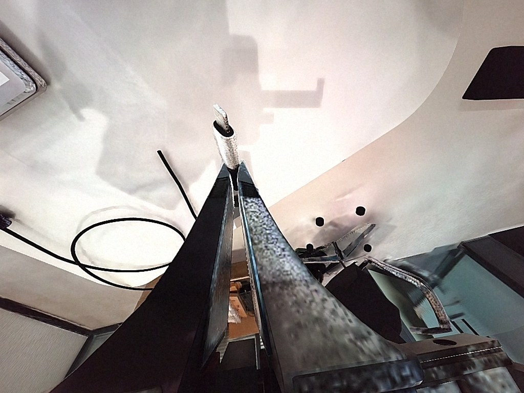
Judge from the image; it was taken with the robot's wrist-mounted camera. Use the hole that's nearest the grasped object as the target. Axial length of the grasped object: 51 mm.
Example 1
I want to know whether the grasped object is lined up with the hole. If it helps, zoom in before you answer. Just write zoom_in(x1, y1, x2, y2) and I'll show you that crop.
zoom_in(190, 150, 290, 250)
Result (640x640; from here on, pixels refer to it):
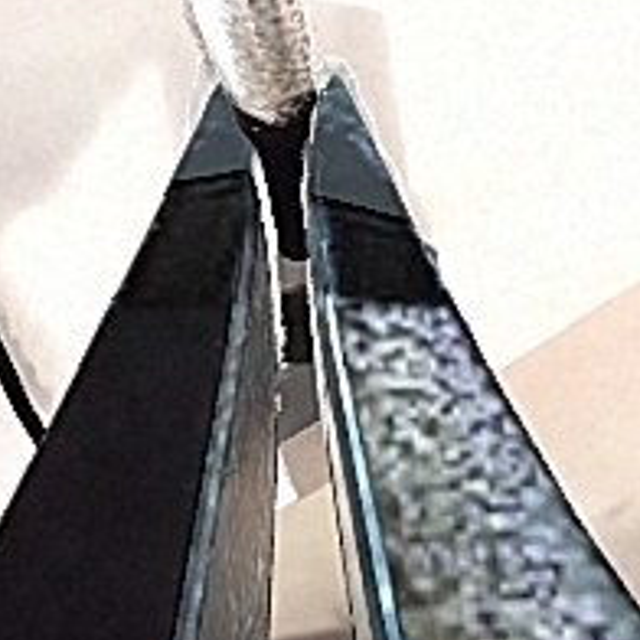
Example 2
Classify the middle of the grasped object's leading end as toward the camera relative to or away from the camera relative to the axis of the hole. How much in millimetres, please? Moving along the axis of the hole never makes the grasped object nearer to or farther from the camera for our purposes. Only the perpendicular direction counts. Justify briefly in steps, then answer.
Leading end at [299, 241], hole at [298, 322]
Gap along the axis ≈ 27.9 mm
Pushed straight in, it lands at [323, 354]
Its miss has a component of 36.6 px toward the camera
Scale that way ≈ 7.8 px/mm
Offset = 36.6 / 7.8 = 4.7 mm
Answer: toward, 4.7 mm
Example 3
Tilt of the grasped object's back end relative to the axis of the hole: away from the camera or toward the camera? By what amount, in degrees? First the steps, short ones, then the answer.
If it were straight, the grasped object would be seen about 29° from end-on
It's seen about 29° from end-on
Its back end leans 29 - 29 = 0°
Answer: 0°
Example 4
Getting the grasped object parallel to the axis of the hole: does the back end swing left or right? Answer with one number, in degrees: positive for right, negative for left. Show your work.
Leading end at [299, 241]
30 mm back along its center line: [251, 26]
If it were straight, that would be at [254, 28]
The difference has a component of 2.1 px left
At about 15.13 px/mm, that's 2.1 / 15.13 = 0.1 mm
Its back end leans asin(0.1 / 30) = 0° that way
Answer: 0
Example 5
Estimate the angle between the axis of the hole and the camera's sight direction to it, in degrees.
25°
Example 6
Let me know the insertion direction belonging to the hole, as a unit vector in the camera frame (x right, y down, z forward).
[-0.04, 0.43, 0.90]
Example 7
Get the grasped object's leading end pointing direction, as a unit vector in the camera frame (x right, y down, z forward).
[-0.03, 0.43, 0.90]
